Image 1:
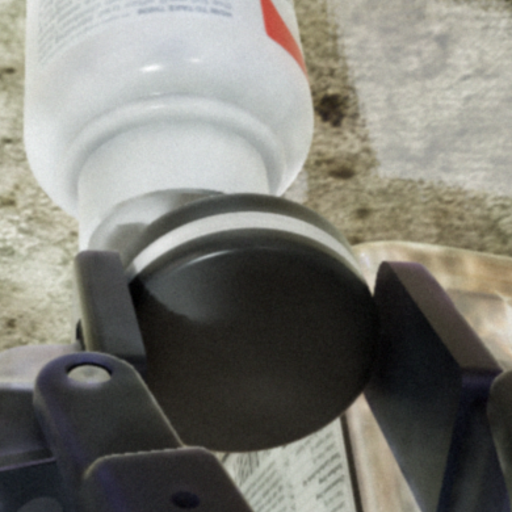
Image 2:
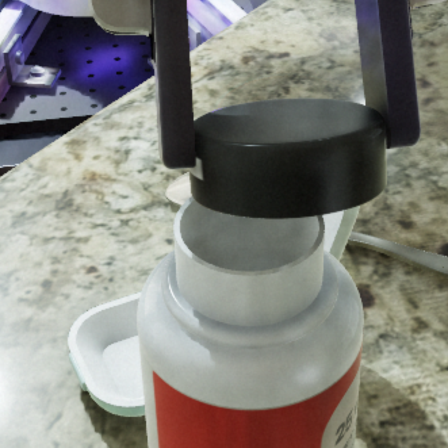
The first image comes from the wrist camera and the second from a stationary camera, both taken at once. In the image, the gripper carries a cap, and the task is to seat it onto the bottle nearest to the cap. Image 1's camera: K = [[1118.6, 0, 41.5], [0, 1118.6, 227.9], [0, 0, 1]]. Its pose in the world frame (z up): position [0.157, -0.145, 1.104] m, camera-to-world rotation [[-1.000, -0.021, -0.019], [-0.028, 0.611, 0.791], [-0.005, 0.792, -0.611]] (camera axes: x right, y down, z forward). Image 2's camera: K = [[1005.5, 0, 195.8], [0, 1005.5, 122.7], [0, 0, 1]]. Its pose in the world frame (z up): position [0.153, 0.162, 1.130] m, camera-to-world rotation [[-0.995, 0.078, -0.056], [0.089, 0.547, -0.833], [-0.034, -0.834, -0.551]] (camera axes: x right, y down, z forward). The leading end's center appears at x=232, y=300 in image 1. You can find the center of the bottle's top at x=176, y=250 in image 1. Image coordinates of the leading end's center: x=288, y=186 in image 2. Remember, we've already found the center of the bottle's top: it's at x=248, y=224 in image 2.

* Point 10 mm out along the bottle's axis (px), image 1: x=180, y=302
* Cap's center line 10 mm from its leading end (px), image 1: x=241, y=339
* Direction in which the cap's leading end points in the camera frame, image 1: [0.01, -0.54, 0.84]
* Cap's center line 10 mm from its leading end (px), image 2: x=285, y=139
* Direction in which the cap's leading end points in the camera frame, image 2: [0.08, 0.97, 0.24]
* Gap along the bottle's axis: 9.3 mm
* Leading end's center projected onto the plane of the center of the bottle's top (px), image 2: x=287, y=222
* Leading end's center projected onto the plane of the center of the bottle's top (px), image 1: x=226, y=252
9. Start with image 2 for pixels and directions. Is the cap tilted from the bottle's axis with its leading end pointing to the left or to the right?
Right
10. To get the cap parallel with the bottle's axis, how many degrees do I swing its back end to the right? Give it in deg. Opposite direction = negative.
4
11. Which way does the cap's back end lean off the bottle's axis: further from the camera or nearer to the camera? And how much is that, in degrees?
19° further
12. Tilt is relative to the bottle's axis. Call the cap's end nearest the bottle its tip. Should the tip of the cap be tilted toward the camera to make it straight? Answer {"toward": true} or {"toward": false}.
{"toward": false}
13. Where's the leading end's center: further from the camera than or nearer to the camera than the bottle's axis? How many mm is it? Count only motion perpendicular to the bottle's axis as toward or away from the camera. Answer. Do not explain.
1.0 mm further
